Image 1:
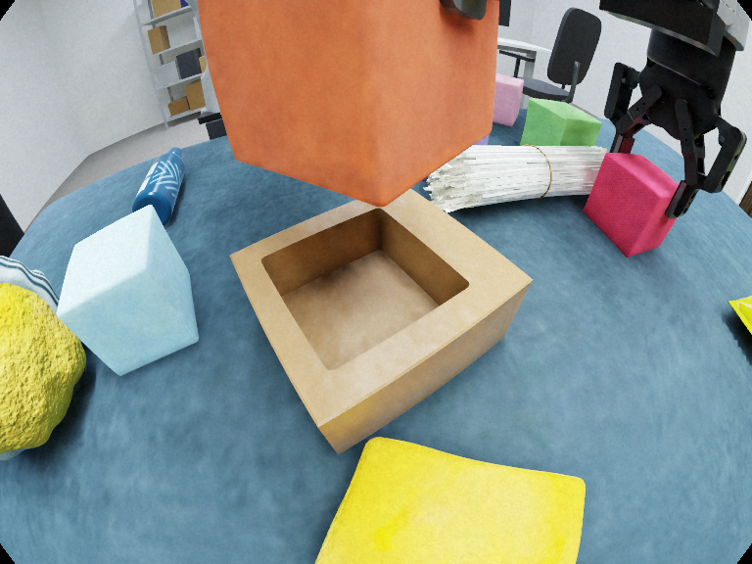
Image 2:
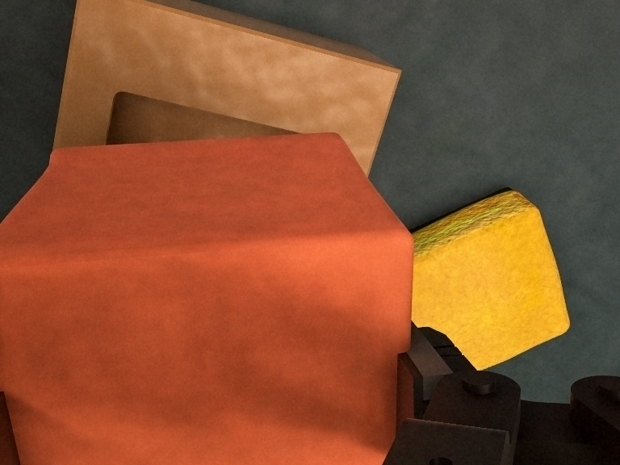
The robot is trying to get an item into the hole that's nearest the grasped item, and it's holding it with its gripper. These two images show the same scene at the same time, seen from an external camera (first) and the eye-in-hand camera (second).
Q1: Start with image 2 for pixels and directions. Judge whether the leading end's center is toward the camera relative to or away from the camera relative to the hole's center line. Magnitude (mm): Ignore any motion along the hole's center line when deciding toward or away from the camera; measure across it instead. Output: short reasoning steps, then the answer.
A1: Image 2: leading end at [210, 267], hole at [203, 218]
Image 1: leading end at [364, 141], hole at [358, 270]
Let g be the gap along the axis, d the offset away from image 2's camera, and s the offset to the right in image 2
s ≈ -0.1 mm
In image 2 it looks 12.9 mm out along the axis: 0.37 g + 0.93 d = 12.9
In image 1 it looks 46.4 mm out along the axis: 0.69 g - 0.54 d - 0.48 s = 46.4
Solving: g = 59.5 mm, d = -9.8 mm
Answer: Toward, 9.8 mm
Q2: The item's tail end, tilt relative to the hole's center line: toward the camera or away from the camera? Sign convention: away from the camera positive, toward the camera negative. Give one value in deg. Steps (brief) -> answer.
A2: Leading end at [210, 267]
50 mm back along its center line: [211, 372]
If it were straight, that would be at [225, 374]
The difference has a component of 3.7 px toward the camera
At about 4.26 px/mm, that's 3.7 / 4.26 = 0.9 mm
Its tail end leans asin(0.9 / 50) = 1° that way, so its leading end points away from the camera
Answer: -1
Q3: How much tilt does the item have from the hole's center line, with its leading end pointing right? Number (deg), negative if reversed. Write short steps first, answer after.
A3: Leading end at [210, 267]
50 mm back along its center line: [211, 372]
If it were straight, that would be at [225, 374]
The difference has a component of 13.9 px left
At about 5.1 px/mm, that's 13.9 / 5.1 = 2.7 mm
Its tail end leans asin(2.7 / 50) = 3° that way, so its leading end points right
Answer: 3
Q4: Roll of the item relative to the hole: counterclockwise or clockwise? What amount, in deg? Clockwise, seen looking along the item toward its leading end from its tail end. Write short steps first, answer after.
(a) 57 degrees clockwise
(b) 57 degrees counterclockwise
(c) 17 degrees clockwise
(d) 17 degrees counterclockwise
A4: Across its leading end, its midline runs from [74, 278] to [340, 257]
Matched to the hole, that would run from [74, 240] to [335, 292]
So it's rolled about 17° counterclockwise
Answer: d
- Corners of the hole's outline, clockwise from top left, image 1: [259, 259], [378, 206], [472, 285], [328, 373]
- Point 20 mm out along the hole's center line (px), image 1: [355, 237]
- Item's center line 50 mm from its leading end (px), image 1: [353, 3]
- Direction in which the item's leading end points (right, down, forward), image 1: [0.06, 0.70, 0.72]
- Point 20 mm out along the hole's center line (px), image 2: [206, 241]
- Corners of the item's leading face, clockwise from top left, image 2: [52, 146], [339, 130], [341, 368], [92, 392]
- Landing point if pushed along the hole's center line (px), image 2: [199, 193]
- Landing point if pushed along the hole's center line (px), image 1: [370, 258]
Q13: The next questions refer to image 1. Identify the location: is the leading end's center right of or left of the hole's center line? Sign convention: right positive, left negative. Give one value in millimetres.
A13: 6.0
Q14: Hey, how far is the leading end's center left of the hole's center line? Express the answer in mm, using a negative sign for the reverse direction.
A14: -6.0
